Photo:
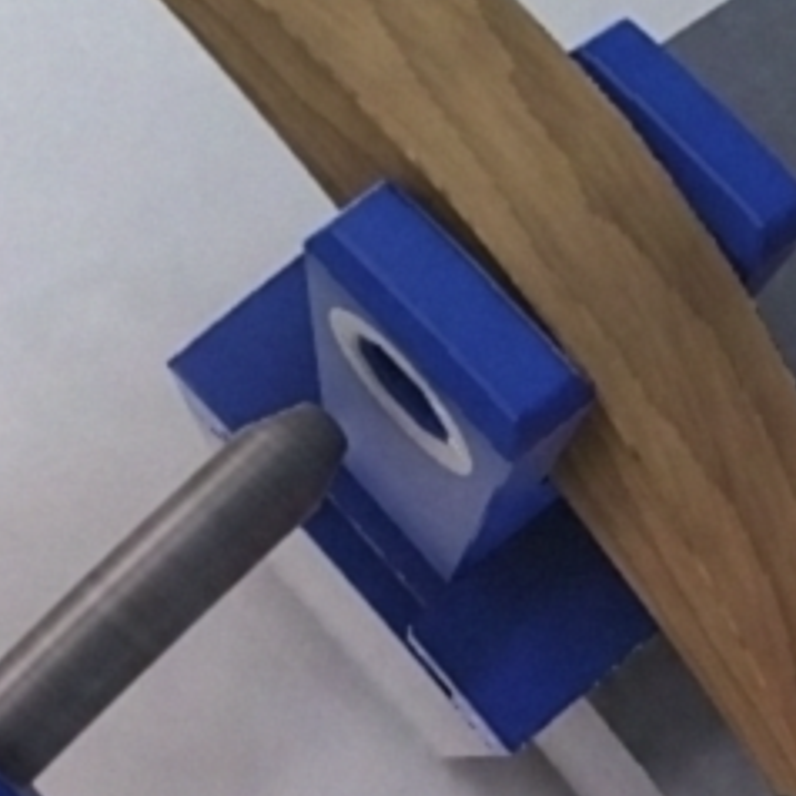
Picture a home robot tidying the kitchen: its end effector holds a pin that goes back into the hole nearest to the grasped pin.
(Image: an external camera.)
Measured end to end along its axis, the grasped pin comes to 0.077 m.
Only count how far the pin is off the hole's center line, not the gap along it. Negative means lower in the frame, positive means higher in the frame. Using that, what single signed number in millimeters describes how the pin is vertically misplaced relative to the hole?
+1.4 mm
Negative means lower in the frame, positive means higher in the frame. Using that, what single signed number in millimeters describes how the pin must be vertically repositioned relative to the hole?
-1.4 mm
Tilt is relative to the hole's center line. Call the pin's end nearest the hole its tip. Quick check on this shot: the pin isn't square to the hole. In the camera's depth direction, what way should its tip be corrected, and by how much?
Toward the camera, 7°
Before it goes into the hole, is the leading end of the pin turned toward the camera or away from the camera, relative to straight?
away
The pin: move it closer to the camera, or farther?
Closer
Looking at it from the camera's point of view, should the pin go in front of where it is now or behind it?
front
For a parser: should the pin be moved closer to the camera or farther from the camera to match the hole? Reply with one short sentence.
It should be moved closer to the camera.
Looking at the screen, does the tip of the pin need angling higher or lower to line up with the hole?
Lower
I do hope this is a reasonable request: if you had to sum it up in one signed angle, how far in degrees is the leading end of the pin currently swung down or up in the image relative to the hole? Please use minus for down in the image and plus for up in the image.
+3°
